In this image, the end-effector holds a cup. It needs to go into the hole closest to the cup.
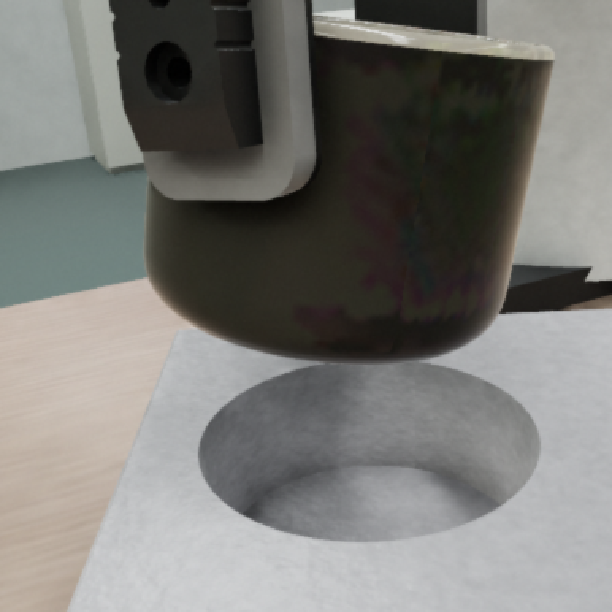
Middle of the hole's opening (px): (366, 435)
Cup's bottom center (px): (319, 309)
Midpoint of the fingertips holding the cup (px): (345, 142)
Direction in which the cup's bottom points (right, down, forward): [-0.12, 0.92, 0.38]
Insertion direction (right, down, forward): [0.07, 0.89, 0.44]
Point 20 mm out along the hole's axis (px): (362, 334)
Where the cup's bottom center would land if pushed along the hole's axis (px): (328, 443)

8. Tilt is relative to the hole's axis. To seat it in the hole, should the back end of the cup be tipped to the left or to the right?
left

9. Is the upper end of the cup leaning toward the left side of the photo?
No

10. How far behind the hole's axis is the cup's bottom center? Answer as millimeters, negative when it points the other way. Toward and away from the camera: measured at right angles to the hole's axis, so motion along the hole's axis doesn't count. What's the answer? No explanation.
-2.0

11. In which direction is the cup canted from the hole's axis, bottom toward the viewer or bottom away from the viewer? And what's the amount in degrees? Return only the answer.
Toward, 4°
